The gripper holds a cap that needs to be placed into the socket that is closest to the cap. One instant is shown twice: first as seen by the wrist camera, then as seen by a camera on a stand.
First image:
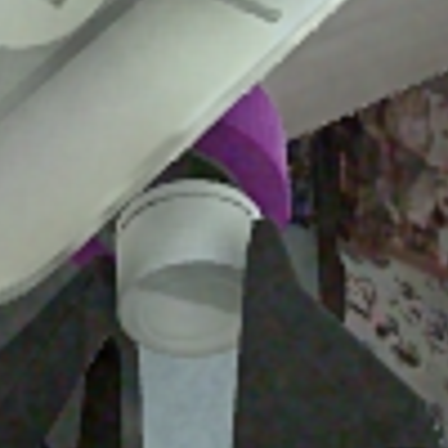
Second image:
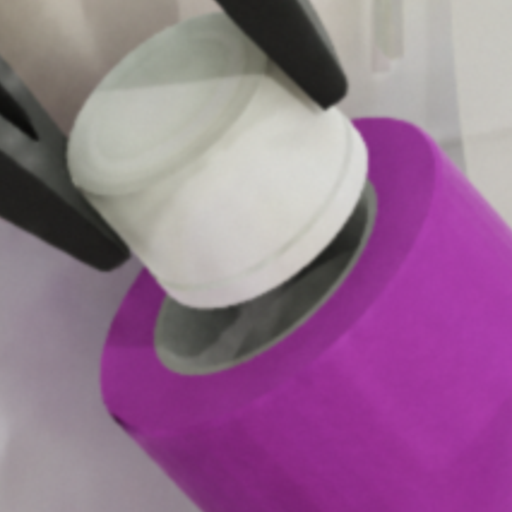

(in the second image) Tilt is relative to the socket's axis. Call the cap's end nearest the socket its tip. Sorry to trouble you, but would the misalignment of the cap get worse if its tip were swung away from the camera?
Yes
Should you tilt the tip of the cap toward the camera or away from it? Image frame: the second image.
toward
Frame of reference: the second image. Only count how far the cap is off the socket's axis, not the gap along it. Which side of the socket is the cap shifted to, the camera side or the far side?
The camera side, 2.2 mm.
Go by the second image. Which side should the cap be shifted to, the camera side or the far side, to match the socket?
The far side, 2.2 mm.
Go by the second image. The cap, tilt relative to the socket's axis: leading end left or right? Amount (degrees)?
Left, 1 degree
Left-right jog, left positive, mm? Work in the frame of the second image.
4.0 mm
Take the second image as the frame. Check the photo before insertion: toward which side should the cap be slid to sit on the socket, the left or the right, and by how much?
The left, 4.0 mm
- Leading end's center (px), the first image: (190, 234)
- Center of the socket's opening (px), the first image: (165, 210)
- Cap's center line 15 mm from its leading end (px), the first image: (194, 299)
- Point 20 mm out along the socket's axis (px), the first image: (160, 287)
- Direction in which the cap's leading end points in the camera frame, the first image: [-0.07, -0.65, 0.76]
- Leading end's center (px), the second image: (261, 211)
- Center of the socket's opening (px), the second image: (263, 270)
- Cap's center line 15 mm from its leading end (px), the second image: (180, 119)
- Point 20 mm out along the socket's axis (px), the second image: (148, 143)
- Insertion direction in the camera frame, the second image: [0.65, 0.68, 0.33]
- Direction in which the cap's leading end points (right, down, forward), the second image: [0.62, 0.66, 0.43]
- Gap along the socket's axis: 6.5 mm
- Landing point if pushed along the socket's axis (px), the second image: (298, 251)
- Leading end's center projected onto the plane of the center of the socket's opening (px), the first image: (190, 211)
